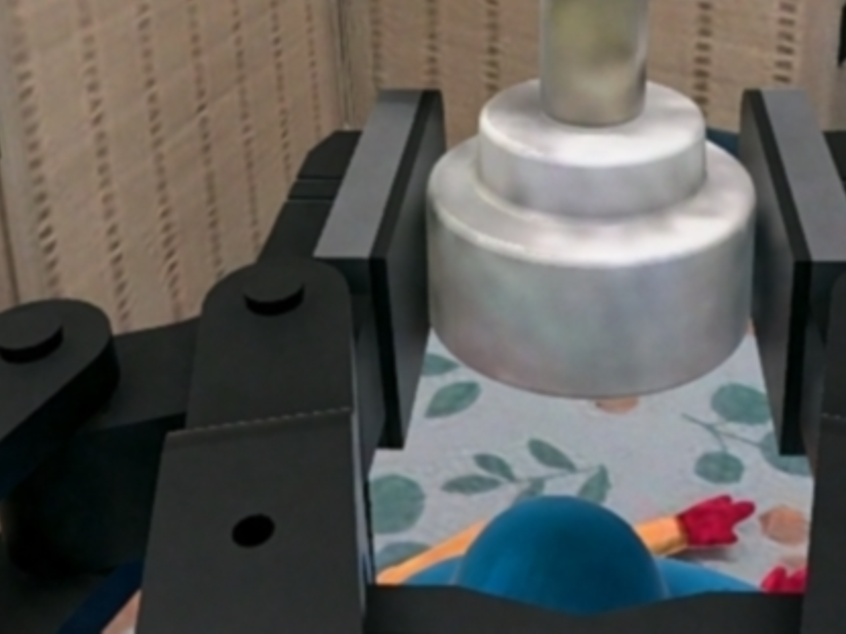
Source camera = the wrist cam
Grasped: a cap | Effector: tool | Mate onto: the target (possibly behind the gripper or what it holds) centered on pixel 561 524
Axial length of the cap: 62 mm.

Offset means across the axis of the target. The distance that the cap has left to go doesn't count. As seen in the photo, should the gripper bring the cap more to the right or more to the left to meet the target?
It should bring it more to the left.
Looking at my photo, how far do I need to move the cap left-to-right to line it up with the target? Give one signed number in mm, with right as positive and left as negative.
-2.1 mm
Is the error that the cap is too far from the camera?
No
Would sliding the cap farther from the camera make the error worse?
No
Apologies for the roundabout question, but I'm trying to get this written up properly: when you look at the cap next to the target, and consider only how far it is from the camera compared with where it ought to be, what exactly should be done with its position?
Move it farther from the camera
